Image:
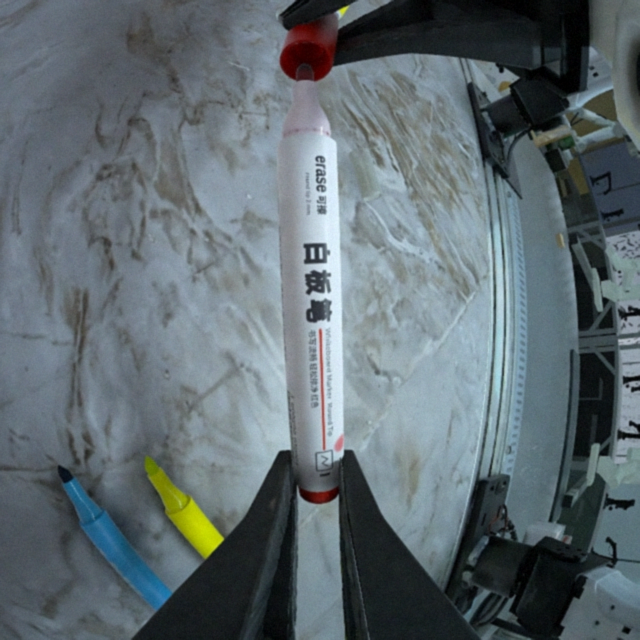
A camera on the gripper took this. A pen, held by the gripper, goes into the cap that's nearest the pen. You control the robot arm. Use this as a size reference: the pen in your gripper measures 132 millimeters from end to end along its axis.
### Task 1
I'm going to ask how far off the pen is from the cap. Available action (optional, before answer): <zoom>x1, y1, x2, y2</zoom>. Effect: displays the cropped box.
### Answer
<zoom>230, 0, 380, 150</zoom>
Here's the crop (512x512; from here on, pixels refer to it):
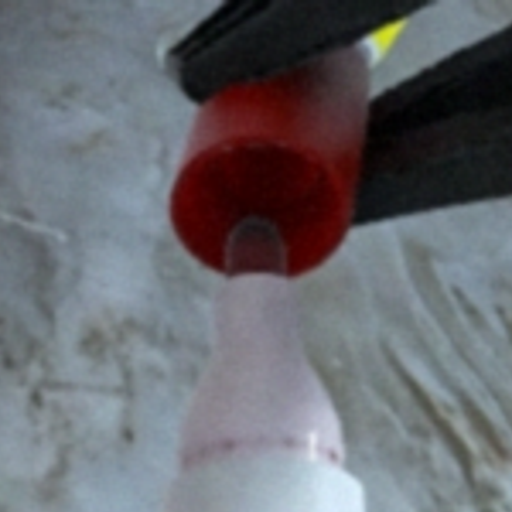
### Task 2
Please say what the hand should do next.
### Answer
Tilt the pen's rear end 10 degrees left and 27 degrees toward the camera, pivoting on its leading end. Then push it straight in.
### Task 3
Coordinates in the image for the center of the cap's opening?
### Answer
(259, 211)
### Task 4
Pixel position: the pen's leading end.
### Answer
(254, 220)
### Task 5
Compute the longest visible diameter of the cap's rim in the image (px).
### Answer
158 px
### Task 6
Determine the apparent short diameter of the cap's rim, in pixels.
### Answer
126 px
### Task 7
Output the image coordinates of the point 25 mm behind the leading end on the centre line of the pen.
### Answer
(260, 475)
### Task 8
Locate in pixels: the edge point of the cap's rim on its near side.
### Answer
(274, 147)
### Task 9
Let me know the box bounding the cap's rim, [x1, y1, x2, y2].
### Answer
[181, 146, 339, 273]
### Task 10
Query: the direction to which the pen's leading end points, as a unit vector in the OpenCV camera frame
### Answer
[-0.03, -0.98, -0.20]
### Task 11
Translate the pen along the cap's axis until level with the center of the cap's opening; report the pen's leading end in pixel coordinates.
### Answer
(257, 207)
